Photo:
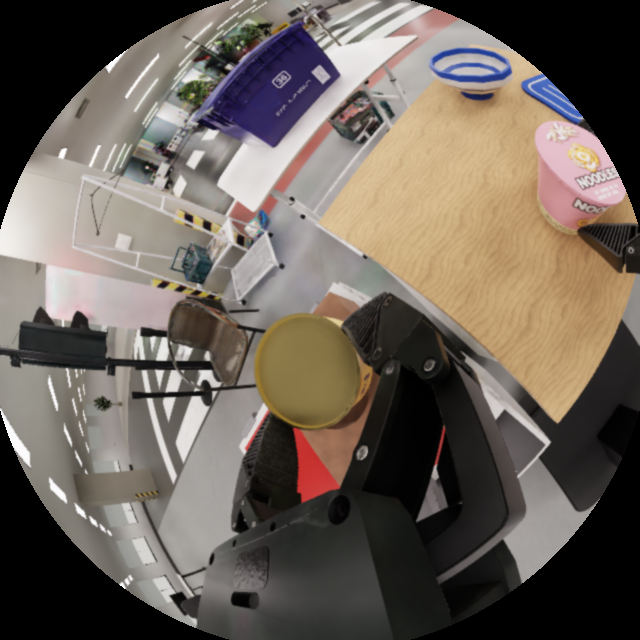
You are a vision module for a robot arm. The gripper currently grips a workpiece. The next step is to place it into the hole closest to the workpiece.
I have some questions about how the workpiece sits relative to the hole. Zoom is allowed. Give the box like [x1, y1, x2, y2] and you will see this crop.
[220, 230, 470, 480]
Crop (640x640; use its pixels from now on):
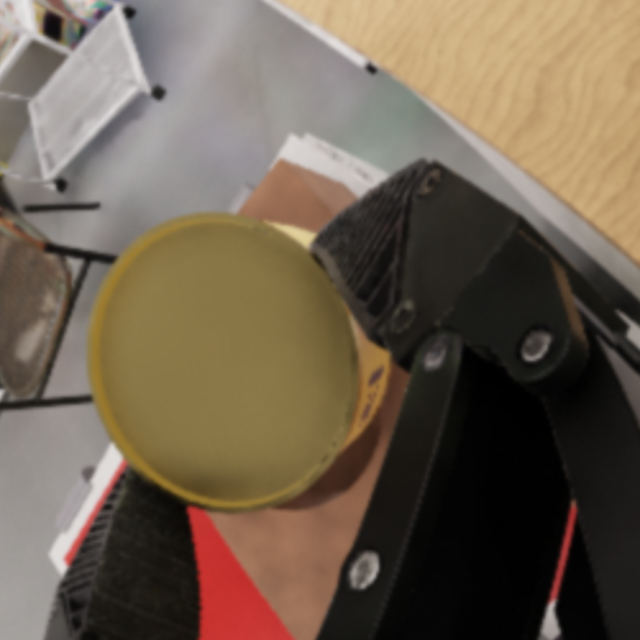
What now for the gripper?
Tilt the workpiece's tail end 6° up in the image and 11° farther from the camera, pivoting on its leading end. Move the workpiece 15.7 mm down in the image and 8.6 mm farther from the camera. Then slide it straight in.
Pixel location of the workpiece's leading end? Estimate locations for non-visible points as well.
(270, 348)
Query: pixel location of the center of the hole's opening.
(275, 398)
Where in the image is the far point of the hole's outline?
(190, 406)
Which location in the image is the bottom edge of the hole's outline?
(291, 510)
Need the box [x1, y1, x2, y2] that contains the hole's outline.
[188, 281, 384, 510]
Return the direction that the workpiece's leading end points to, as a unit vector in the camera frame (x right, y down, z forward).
[0.40, 0.07, 0.91]
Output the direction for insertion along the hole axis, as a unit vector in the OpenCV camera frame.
[0.59, 0.12, 0.80]
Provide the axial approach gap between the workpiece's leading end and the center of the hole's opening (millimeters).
11.7 mm
